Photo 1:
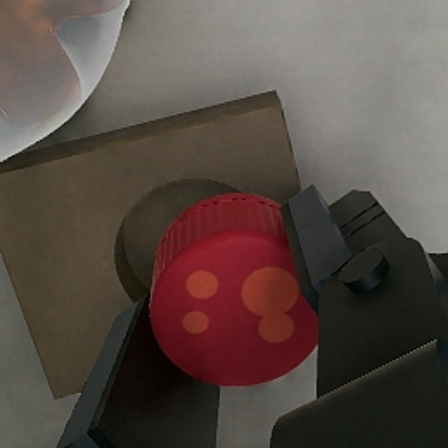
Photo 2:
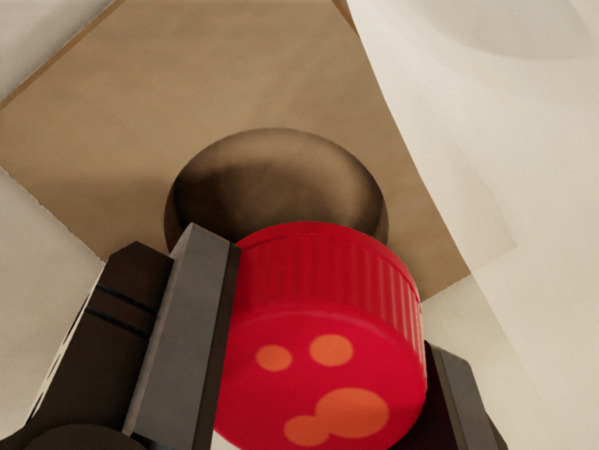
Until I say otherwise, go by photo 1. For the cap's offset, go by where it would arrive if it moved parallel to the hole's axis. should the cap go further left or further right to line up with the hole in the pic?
further left

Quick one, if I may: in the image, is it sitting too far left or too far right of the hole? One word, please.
right

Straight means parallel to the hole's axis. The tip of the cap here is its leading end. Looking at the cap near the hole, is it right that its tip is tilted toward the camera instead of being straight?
Yes

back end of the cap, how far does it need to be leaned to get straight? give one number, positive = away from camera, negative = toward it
-4°

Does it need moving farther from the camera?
Yes.

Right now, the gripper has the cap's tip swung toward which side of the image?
Left

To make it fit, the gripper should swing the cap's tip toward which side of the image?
Right

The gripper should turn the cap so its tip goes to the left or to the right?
So the tip goes to the right.
